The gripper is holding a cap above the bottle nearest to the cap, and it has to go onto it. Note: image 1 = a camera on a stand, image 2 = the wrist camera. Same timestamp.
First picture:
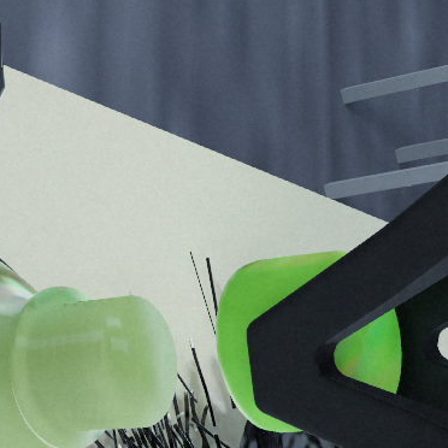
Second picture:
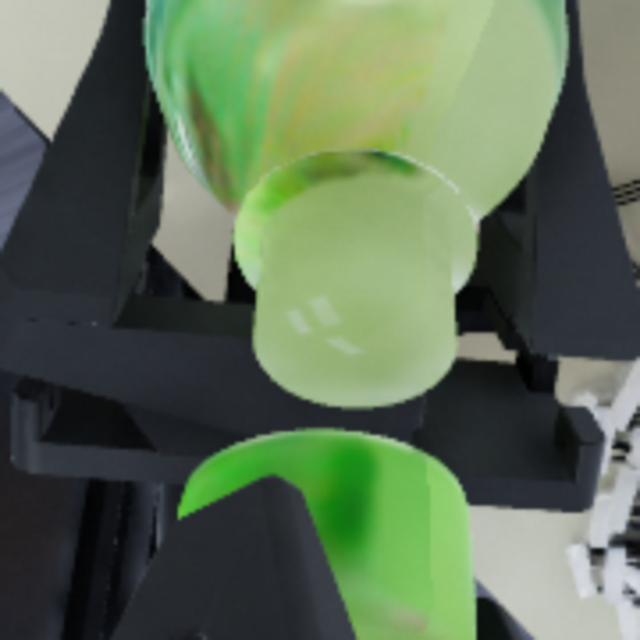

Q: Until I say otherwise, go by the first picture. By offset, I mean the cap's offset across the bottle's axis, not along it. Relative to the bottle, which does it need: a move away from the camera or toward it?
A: toward
